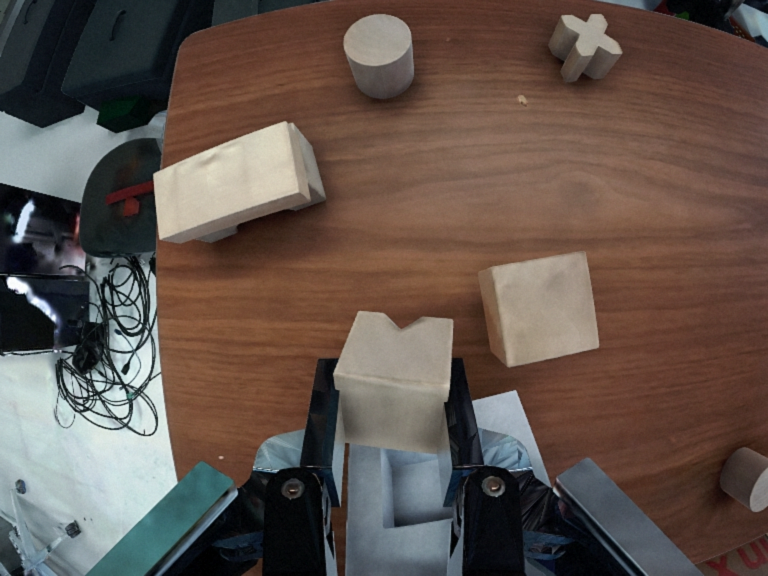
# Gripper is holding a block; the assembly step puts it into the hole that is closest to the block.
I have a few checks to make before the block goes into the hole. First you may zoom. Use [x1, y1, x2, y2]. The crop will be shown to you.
[330, 230, 640, 540]
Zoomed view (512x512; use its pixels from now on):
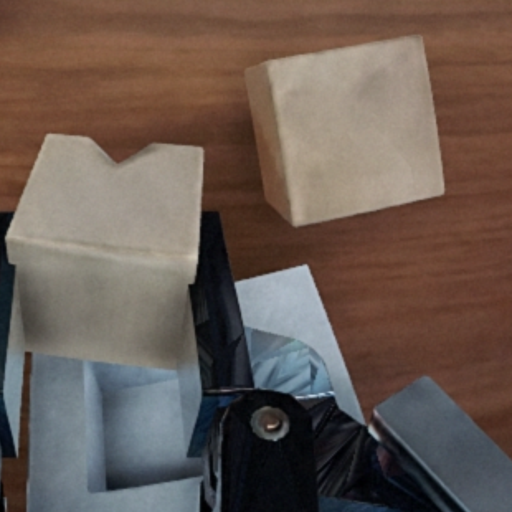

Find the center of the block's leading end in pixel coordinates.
[110, 304]

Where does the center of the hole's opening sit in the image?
[169, 404]

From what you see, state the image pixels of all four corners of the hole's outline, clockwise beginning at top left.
[82, 353], [238, 321], [272, 460], [87, 494]

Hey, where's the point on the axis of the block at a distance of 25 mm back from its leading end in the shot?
[112, 207]

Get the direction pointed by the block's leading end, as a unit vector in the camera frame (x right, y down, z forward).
[0.01, 0.86, 0.51]

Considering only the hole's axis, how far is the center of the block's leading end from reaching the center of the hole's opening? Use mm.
21 mm

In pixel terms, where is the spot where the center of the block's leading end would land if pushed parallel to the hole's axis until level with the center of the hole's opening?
[132, 362]

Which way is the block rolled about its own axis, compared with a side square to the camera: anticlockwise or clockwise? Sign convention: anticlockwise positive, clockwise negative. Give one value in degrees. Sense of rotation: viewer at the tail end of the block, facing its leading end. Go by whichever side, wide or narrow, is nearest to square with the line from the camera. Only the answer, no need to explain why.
-7

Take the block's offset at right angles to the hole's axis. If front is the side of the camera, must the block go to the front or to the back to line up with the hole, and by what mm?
To the front, 13 mm.

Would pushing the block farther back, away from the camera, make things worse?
Yes

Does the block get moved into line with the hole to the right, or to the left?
right

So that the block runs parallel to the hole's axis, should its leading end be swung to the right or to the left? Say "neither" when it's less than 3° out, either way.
right

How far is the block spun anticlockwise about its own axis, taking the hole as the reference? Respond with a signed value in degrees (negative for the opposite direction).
-12

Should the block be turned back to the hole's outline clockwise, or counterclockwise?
counterclockwise

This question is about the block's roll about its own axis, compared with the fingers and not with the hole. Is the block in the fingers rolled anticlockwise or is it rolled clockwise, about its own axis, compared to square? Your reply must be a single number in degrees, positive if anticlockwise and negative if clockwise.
-10

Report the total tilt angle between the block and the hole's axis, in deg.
14°
